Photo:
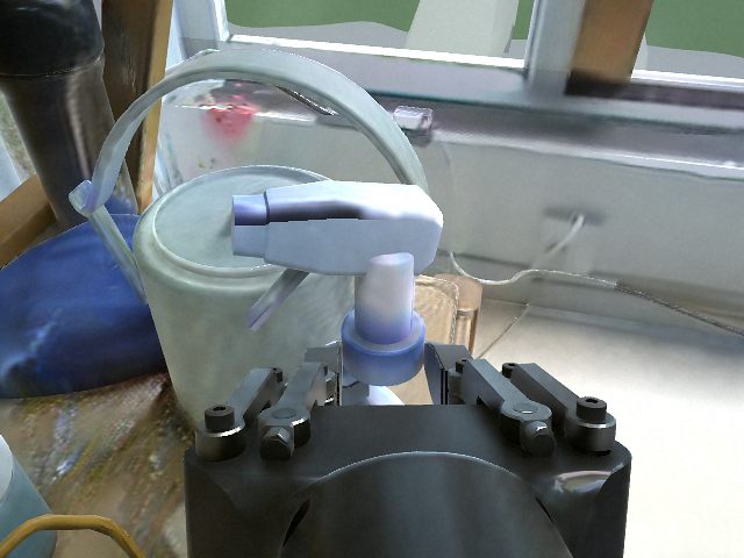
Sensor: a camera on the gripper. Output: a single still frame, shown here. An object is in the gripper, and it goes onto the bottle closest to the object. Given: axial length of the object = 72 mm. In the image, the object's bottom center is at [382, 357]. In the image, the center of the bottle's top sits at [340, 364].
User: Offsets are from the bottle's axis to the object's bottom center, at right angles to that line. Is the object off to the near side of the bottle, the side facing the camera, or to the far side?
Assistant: near

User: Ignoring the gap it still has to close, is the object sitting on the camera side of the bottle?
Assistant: Yes

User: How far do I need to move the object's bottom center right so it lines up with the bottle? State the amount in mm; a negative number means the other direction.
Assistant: -16.9

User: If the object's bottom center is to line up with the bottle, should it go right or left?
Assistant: Left

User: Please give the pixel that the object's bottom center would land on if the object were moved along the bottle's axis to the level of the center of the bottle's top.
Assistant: [382, 373]

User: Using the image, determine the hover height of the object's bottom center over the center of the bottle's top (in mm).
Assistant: 10.0 mm

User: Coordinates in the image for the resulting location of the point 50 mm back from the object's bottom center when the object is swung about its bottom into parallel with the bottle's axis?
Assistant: [386, 256]

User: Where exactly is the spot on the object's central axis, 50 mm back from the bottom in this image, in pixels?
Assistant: [385, 249]

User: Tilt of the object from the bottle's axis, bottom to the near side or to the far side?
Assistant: Near side
